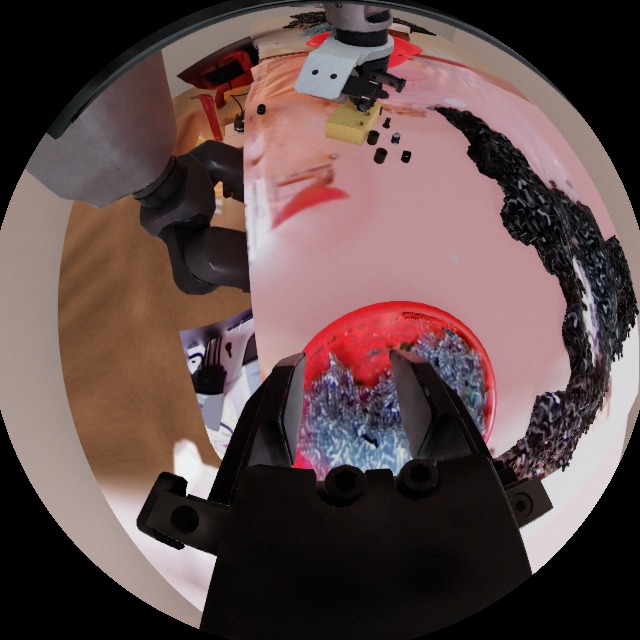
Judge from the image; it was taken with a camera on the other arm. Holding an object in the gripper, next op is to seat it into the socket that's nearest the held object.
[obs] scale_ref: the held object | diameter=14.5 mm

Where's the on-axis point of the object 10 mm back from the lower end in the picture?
[363, 105]
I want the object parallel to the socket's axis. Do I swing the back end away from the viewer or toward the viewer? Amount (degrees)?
Unclear from this view: probably between 20° toward and 11° away. I'd look again from closer, or from another side.
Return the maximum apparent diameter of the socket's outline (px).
11 px
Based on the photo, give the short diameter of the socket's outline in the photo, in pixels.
5 px
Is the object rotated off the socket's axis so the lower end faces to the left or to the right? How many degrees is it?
left, 8°
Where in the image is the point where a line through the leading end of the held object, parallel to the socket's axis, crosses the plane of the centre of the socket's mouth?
[361, 114]
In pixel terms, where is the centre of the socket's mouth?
[365, 113]
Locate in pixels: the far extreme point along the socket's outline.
[365, 110]
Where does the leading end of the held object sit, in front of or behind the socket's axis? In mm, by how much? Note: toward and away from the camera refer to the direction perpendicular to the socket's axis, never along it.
Can't tell exactly from this view: probably between 7 mm in front and 7 mm behind. A closer look or another angle would help.
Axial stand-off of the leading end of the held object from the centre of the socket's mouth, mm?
6 mm
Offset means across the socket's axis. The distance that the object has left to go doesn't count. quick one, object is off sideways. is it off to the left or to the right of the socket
to the left
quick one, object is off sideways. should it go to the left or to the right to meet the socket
to the right
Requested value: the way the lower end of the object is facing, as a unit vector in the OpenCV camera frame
[-0.11, 0.19, 0.98]
